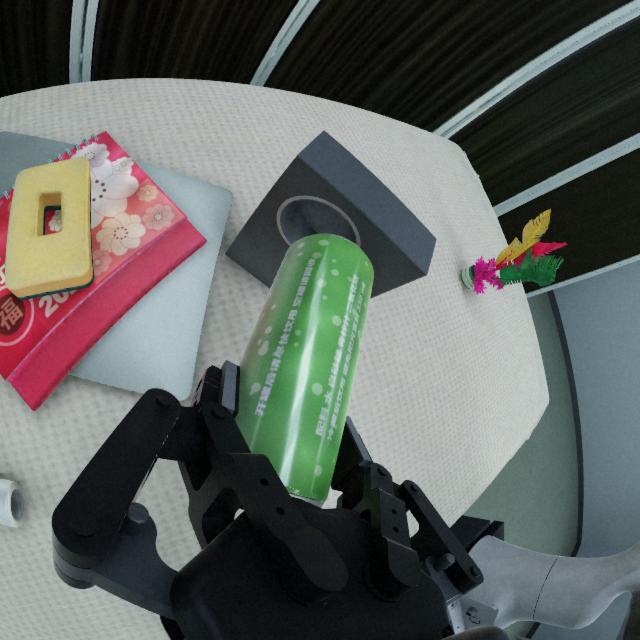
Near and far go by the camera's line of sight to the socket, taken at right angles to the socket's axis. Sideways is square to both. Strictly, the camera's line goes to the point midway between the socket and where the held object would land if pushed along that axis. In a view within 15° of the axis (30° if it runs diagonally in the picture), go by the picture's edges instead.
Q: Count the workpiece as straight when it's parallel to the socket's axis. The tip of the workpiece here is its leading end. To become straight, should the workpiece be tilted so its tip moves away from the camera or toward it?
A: It should be tilted so its tip moves toward the camera.

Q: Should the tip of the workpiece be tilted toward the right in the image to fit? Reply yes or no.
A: yes

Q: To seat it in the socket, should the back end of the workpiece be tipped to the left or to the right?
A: left

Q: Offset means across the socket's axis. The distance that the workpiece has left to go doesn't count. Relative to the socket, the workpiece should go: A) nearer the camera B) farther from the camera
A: B

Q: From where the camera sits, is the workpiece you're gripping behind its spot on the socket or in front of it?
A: In front

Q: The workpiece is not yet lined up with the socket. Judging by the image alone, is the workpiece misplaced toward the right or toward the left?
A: Toward the right
